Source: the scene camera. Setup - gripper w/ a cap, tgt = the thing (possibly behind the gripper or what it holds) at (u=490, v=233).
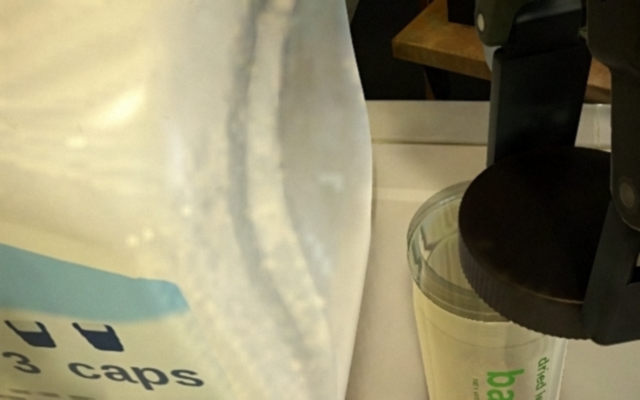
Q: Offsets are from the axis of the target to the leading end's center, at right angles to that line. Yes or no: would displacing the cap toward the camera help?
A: No

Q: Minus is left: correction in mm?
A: -18.5 mm

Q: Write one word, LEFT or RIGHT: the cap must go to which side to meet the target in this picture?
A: LEFT
